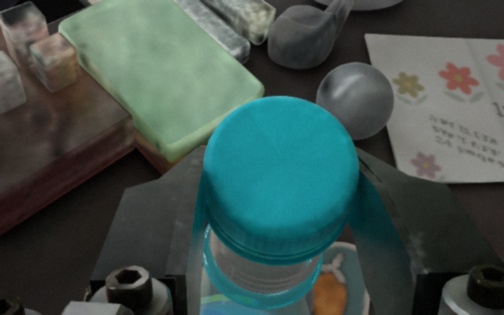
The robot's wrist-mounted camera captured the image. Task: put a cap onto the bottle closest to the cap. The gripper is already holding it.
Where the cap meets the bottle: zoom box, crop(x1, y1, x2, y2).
crop(160, 40, 420, 300)
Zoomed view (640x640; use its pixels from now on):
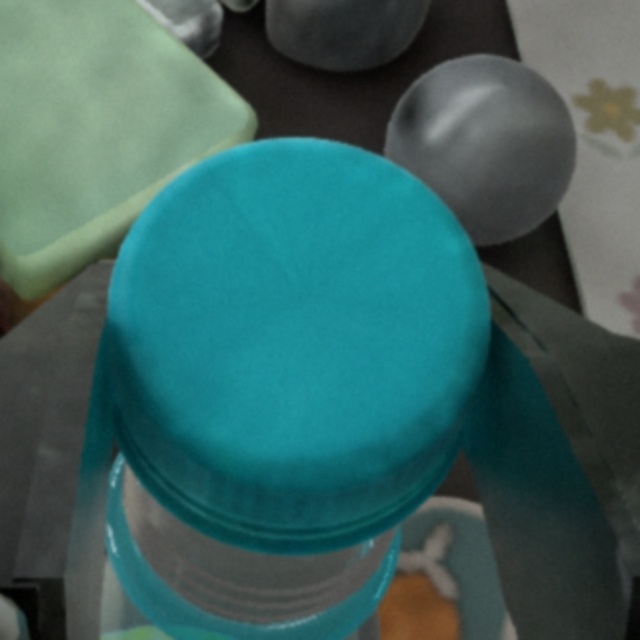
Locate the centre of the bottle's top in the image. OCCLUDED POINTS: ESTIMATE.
(274, 438)
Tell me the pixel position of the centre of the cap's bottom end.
(287, 376)
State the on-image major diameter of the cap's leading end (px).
369 px
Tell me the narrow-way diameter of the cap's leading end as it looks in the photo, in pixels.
343 px
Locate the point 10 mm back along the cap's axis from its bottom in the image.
(295, 333)
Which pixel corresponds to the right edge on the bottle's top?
(406, 476)
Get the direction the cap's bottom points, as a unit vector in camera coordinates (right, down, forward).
[-0.02, 0.40, 0.92]
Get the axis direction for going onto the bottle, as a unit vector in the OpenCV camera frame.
[-0.11, 0.58, 0.81]
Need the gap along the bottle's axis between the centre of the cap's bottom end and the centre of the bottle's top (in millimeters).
6.1 mm
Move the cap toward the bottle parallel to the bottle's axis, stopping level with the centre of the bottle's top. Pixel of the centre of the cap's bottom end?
(278, 411)
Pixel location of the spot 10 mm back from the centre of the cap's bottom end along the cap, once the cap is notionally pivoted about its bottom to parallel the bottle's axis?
(305, 311)
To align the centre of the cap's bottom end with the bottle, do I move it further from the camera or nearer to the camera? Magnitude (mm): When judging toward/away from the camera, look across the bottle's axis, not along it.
nearer, 2.9 mm
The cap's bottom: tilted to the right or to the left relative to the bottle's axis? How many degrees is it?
right, 2°
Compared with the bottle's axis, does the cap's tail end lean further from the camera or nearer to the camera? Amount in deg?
nearer, 13°
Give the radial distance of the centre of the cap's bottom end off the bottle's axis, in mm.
2.9 mm
